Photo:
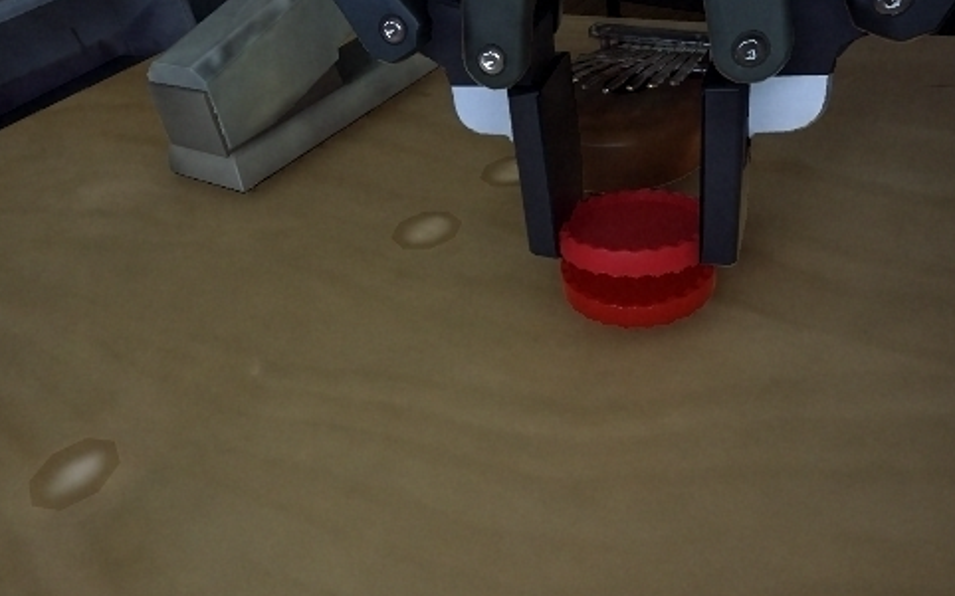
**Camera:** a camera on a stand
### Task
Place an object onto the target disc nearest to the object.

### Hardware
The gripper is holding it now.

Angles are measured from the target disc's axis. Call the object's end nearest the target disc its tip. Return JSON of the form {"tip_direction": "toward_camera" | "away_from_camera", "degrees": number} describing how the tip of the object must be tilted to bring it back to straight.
{"tip_direction": "away_from_camera", "degrees": 9}

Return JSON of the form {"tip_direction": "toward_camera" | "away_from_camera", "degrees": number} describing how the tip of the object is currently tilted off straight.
{"tip_direction": "toward_camera", "degrees": 9}

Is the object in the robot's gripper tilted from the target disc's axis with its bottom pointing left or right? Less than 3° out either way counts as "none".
none
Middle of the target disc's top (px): (636, 259)
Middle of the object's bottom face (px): (635, 243)
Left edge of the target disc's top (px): (560, 263)
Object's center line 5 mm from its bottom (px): (635, 221)
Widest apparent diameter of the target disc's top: 155 px
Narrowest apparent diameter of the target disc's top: 86 px
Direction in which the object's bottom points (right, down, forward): [0.14, 0.87, 0.48]
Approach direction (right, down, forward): [0.19, 0.78, 0.60]
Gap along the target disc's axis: 4.2 mm
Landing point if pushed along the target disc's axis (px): (636, 260)
